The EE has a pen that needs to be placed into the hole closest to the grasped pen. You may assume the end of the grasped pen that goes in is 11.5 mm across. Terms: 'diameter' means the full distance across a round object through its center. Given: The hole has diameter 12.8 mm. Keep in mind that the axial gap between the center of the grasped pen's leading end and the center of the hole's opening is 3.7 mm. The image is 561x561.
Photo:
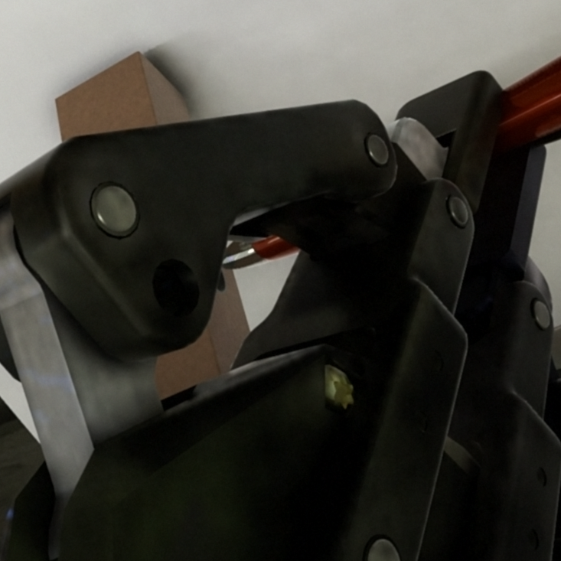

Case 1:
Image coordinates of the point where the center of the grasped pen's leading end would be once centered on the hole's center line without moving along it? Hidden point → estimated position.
(224,262)
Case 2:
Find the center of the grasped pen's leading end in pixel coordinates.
(224,262)
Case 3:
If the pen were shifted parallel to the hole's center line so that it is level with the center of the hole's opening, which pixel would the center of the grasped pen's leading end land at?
(211,268)
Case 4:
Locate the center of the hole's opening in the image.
(212,268)
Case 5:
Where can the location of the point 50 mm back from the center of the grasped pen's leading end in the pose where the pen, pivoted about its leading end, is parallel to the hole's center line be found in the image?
(401,173)
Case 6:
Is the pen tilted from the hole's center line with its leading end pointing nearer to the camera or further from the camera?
further
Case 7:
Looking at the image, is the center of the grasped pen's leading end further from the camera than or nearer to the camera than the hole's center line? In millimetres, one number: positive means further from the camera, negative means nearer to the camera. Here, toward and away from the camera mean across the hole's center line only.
-0.6
